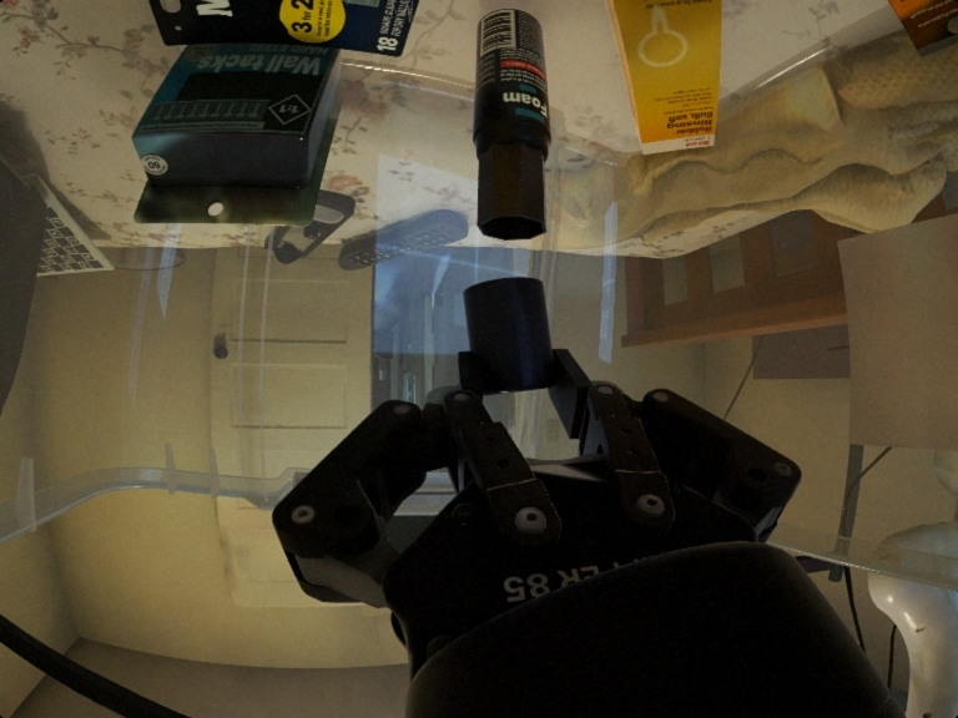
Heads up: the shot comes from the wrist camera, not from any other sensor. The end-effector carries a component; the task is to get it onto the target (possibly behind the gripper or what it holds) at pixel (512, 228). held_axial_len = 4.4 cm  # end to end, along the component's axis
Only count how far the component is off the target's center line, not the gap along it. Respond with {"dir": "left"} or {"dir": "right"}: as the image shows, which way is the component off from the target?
{"dir": "left"}
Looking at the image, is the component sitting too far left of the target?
Yes
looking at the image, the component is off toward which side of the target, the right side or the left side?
the left side
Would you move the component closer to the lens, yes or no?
Yes
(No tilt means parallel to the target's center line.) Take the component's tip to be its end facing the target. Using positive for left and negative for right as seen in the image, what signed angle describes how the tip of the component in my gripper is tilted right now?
8°
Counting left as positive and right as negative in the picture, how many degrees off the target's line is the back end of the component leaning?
-8°
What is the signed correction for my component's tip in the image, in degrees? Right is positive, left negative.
8°
